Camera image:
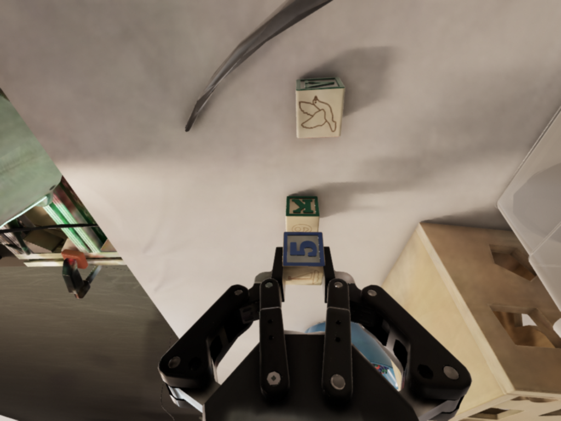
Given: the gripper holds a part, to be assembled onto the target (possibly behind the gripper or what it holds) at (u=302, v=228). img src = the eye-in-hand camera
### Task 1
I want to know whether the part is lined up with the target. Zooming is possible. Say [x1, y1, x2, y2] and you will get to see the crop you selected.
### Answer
[240, 180, 350, 290]
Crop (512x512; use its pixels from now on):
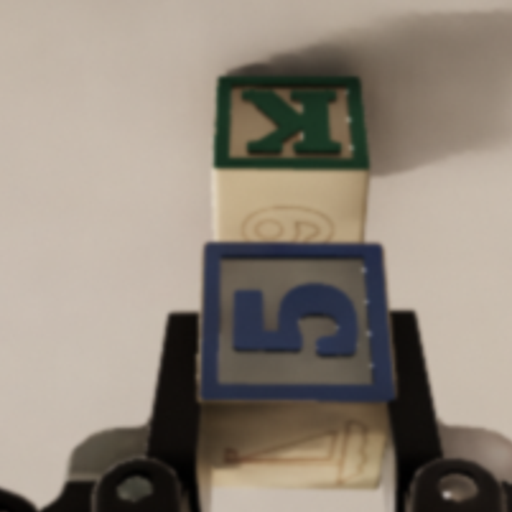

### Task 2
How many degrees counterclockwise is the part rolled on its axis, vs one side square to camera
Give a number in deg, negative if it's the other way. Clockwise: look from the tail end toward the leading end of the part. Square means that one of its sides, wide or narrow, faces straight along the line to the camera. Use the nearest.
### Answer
-2

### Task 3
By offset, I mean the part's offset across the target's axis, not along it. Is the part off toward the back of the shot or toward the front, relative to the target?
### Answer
Toward the front

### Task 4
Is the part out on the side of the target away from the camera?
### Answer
No

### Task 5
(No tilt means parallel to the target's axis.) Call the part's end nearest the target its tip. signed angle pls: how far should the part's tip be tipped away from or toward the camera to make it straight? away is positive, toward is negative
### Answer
+10°

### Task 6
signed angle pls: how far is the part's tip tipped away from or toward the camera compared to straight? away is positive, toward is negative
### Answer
-10°

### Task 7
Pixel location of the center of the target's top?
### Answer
(289,228)

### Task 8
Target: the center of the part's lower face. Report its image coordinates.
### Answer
(290,292)

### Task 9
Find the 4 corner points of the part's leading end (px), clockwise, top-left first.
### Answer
(202,240), (384,241), (369,338), (208,336)

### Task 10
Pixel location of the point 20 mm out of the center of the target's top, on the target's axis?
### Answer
(291,305)

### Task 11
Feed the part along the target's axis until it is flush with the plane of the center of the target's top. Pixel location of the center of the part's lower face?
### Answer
(288,201)

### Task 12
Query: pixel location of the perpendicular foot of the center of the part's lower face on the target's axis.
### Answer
(291,319)
